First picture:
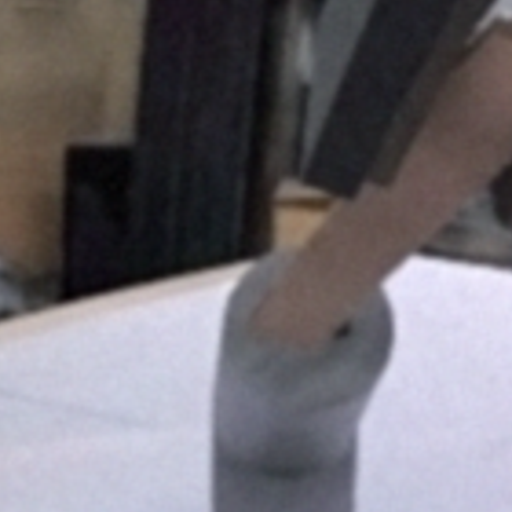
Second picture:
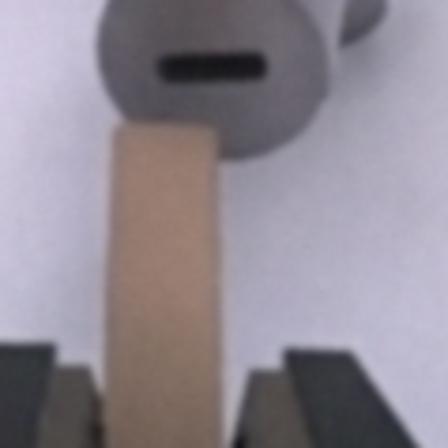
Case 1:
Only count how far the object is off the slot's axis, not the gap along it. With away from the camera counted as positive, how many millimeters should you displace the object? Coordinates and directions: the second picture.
-4 mm
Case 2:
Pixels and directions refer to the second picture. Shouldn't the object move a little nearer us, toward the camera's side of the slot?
Yes
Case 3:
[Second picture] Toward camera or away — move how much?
4 mm toward the camera.
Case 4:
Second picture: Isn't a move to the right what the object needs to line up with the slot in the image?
Yes
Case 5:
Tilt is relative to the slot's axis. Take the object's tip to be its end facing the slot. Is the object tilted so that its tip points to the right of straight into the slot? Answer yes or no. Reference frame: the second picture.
no
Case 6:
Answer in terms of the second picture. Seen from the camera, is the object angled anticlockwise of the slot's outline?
No
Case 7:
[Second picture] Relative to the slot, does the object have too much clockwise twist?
Yes.
